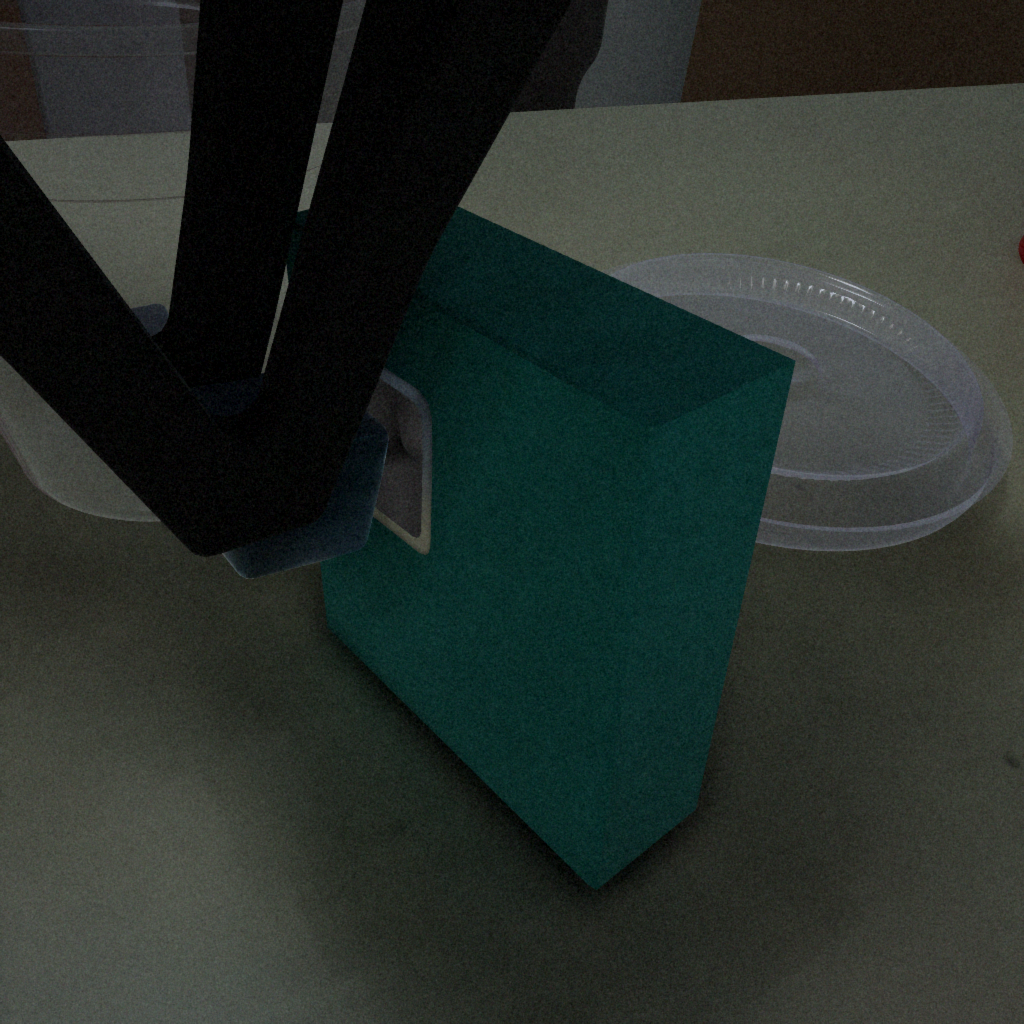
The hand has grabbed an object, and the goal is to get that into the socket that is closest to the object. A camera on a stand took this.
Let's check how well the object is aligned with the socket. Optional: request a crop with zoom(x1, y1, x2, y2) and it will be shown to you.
zoom(170, 270, 500, 600)
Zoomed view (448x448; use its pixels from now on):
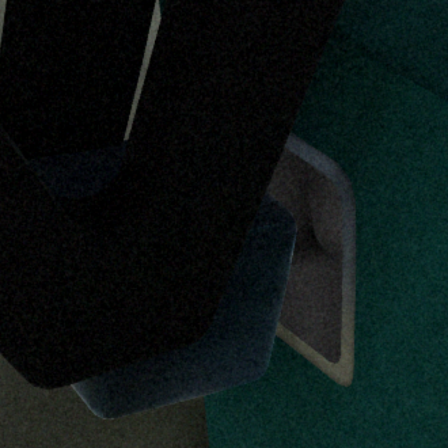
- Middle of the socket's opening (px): (275, 235)
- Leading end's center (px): (240, 251)
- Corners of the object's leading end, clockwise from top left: (196, 119), (308, 214), (285, 384), (183, 282)
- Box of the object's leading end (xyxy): [183, 119, 308, 384]
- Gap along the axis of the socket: 3.5 mm
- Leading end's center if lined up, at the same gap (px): (242, 248)
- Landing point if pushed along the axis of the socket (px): (273, 238)
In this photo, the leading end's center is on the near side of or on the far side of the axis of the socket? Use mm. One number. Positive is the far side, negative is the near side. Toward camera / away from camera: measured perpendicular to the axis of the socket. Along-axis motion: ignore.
0.6
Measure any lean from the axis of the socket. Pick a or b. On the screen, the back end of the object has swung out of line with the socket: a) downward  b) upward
b
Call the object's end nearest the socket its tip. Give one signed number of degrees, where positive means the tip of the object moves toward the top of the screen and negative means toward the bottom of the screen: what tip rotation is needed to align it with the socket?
8
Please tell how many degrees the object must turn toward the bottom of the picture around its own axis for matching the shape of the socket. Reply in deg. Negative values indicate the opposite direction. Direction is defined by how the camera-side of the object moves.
-3
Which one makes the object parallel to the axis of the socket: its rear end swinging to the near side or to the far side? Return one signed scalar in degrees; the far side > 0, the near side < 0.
4
